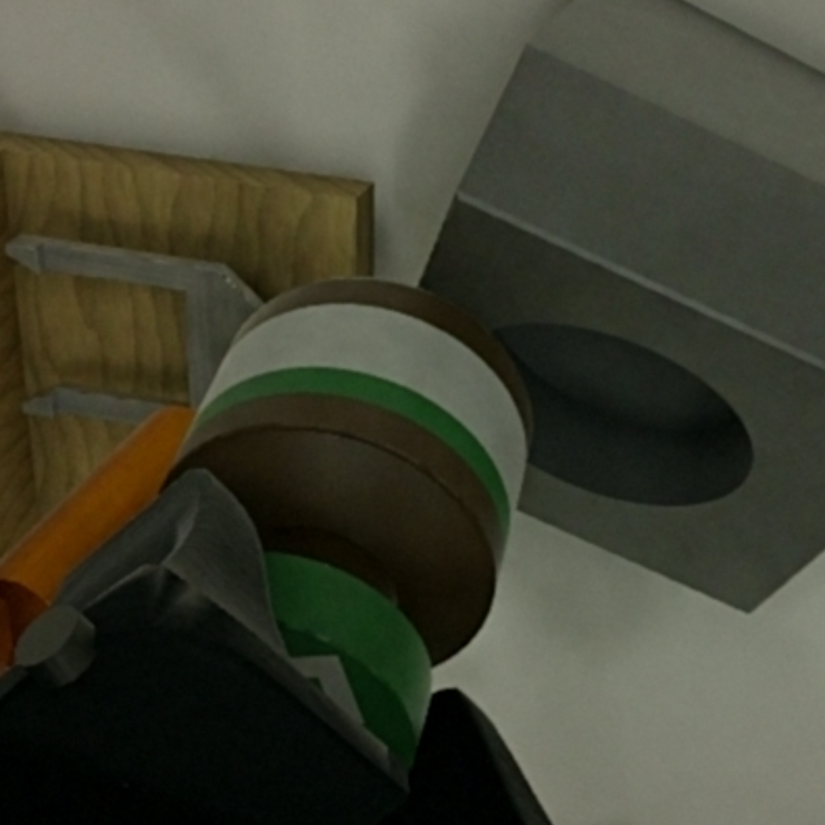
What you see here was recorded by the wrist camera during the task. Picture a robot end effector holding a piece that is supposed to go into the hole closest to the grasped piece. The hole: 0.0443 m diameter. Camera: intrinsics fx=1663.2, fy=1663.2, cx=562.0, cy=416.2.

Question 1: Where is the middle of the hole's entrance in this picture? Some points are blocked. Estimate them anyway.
(602, 420)
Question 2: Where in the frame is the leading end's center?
(380, 401)
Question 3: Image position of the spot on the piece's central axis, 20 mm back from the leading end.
(346, 497)
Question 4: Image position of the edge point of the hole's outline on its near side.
(644, 346)
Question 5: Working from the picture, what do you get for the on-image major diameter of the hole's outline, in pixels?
312
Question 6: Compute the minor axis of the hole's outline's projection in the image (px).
154
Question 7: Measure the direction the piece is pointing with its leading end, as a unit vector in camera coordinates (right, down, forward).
[0.13, -0.61, 0.78]
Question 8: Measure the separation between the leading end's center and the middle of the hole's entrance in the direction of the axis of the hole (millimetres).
14.1
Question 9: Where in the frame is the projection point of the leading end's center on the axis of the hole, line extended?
(570, 503)
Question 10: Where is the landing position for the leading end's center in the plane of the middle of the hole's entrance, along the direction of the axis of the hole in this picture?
(419, 319)
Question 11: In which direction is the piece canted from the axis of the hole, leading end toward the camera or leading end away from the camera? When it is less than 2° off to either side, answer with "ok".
Away
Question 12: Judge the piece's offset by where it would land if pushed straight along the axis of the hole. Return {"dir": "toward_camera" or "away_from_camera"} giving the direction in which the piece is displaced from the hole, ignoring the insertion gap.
{"dir": "toward_camera"}
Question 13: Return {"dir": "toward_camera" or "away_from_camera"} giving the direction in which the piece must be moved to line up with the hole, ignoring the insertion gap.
{"dir": "away_from_camera"}
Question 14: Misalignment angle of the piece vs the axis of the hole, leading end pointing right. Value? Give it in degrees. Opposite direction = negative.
-5
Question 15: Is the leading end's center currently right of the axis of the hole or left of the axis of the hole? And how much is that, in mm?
29.3 mm left
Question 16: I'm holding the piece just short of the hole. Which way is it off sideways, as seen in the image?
Left.
